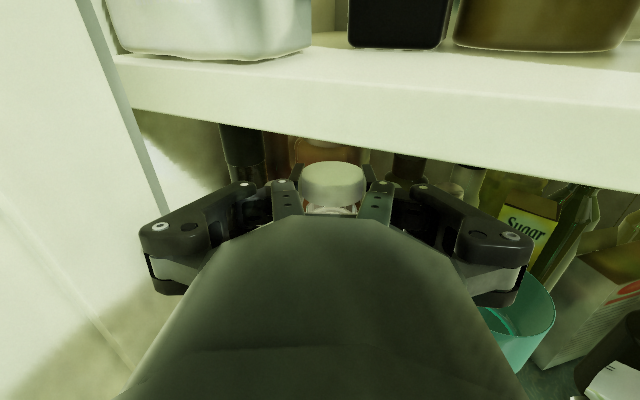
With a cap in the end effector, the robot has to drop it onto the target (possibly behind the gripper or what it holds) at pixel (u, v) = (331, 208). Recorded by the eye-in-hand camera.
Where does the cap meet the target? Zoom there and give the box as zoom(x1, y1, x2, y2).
zoom(280, 150, 380, 250)
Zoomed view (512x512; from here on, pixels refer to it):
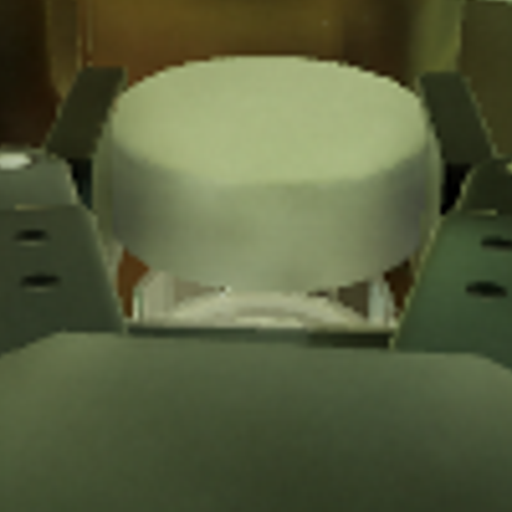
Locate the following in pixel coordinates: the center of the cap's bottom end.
(267, 213)
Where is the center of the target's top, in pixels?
(264, 299)
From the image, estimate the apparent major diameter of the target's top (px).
260 px
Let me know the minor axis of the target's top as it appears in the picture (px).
149 px
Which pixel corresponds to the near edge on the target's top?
(262, 381)
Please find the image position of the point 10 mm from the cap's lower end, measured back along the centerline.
(269, 141)
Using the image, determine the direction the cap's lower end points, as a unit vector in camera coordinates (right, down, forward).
[0.00, 0.88, 0.48]
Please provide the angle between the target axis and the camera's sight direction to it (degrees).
55°
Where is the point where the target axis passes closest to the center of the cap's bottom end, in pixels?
(266, 212)
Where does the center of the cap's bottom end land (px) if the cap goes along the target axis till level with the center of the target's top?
(265, 300)
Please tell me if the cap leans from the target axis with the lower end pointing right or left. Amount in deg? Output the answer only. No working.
0°
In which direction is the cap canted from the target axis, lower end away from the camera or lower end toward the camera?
toward
